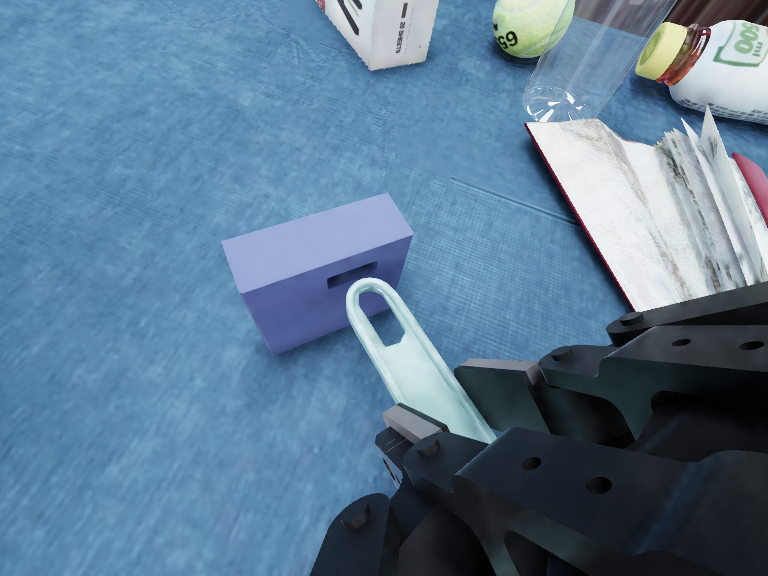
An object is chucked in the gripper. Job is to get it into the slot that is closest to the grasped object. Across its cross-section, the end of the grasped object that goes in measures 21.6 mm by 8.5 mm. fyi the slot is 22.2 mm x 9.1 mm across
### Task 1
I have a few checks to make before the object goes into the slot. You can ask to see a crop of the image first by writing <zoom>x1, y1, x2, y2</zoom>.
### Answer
<zoom>270, 200, 510, 440</zoom>
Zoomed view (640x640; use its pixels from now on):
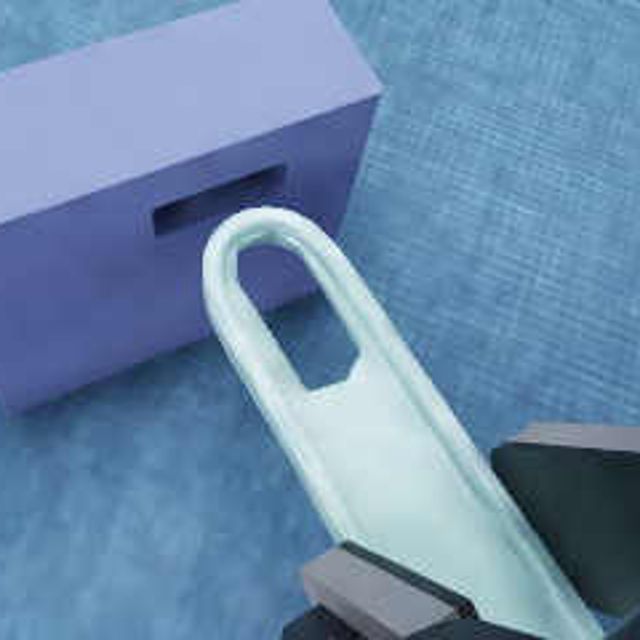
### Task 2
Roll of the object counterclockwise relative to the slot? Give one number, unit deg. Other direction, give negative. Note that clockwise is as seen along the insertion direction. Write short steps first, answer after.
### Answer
Across its leading end, its midline runs from (205, 238) to (264, 209)
Matched to the slot, that would run from (205, 237) to (264, 209)
So it's rolled about 0°
Answer: 0
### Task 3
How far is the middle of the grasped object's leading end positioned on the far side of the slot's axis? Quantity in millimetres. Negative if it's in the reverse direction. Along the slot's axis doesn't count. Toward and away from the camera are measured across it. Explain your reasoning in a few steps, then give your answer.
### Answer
Leading end at (235, 223), slot at (221, 199)
Gap along the axis ≈ 4.6 mm
Pushed straight in, it lands at (223, 199)
Its miss has a component of 0.4 px away from the camera
Scale that way ≈ 3.01 px/mm
Offset = 0.4 / 3.01 = 0.1 mm
Answer: 0.1
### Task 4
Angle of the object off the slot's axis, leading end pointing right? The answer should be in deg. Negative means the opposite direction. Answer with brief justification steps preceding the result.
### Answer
Leading end at (235, 223)
50 mm back along its center line: (424, 519)
If it were straight, that would be at (397, 534)
The difference has a component of 31.6 px right
At about 7.7 px/mm, that's 31.6 / 7.7 = 4.1 mm
Its tail end leans asin(4.1 / 50) = 5° that way, so its leading end points left
Answer: -5
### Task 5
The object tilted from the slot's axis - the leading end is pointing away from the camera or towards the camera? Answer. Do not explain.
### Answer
towards
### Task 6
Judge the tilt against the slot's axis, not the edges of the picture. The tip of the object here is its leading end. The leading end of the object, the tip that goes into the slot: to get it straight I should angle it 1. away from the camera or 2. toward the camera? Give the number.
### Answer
1
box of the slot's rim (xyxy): [152, 160, 289, 239]
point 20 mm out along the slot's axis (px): (278, 310)
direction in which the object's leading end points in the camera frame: [-0.52, -0.78, 0.35]
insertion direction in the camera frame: [-0.45, -0.81, 0.39]
